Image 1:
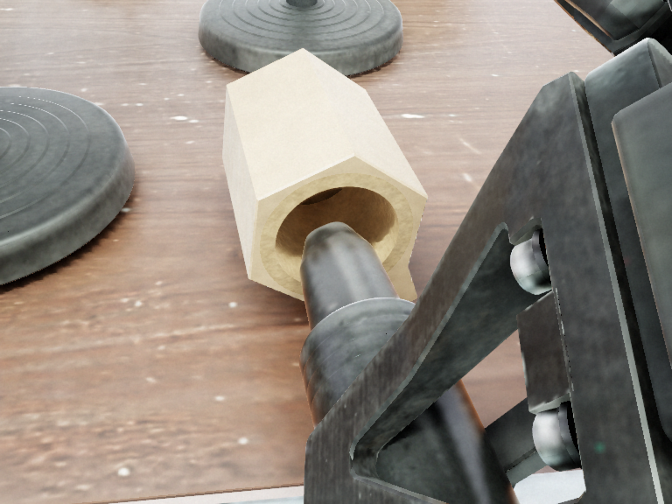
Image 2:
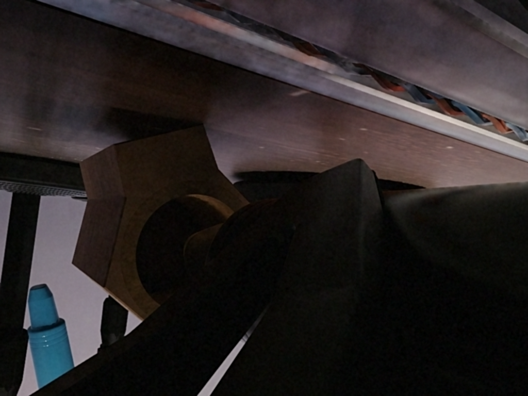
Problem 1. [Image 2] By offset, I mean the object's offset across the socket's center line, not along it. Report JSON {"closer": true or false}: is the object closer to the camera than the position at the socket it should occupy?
{"closer": false}
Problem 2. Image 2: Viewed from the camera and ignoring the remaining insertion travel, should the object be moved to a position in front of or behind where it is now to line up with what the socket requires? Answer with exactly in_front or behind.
in_front
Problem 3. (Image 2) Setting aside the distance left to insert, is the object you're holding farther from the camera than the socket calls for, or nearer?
Farther
